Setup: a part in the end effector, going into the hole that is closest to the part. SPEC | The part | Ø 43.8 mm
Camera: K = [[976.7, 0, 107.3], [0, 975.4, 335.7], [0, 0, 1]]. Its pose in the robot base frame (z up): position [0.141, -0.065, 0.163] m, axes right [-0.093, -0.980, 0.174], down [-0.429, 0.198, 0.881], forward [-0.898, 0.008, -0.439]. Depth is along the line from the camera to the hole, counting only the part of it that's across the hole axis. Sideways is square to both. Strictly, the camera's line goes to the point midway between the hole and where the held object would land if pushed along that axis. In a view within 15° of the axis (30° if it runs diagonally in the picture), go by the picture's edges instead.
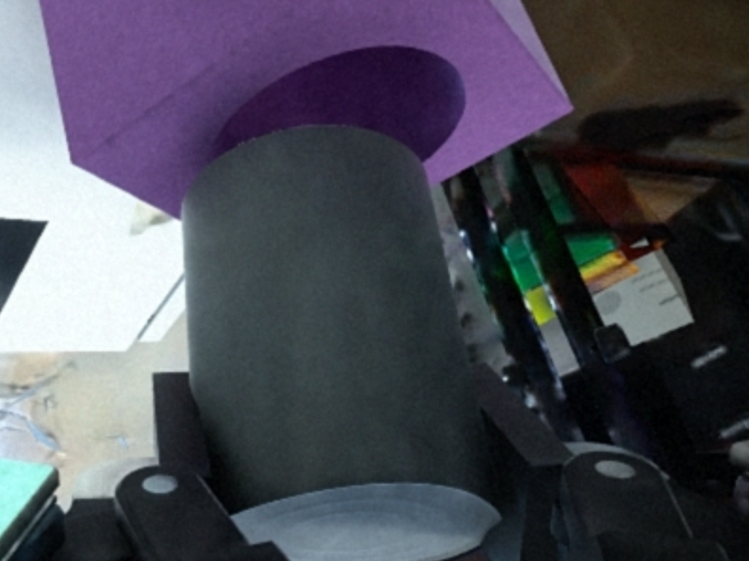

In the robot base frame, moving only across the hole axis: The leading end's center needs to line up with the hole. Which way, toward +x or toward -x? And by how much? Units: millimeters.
+x, 1.2 mm
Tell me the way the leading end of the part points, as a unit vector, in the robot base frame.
[-0.07, -0.15, -0.99]
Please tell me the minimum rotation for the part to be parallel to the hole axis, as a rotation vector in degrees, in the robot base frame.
[9, -4, 0]
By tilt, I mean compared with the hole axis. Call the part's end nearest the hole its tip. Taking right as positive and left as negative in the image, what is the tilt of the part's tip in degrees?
7°
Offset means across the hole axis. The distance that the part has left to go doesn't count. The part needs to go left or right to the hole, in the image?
Right
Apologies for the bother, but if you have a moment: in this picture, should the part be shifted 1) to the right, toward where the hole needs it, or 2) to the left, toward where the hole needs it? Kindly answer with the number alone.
1
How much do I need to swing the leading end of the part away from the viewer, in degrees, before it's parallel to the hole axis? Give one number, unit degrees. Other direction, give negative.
-6
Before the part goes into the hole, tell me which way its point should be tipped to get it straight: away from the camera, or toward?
Toward
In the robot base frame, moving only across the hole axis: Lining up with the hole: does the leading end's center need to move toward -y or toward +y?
-y
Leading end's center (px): (301, 203)
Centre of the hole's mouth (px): (335, 138)
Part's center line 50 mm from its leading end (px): (338, 460)
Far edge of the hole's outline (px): (353, 200)
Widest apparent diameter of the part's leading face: 249 px
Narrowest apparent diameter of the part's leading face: 145 px
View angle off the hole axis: 57°
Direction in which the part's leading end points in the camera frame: [-0.02, -0.87, 0.50]
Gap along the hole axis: 11.5 mm
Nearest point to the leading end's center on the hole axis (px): (353, 189)
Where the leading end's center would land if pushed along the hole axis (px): (285, 152)
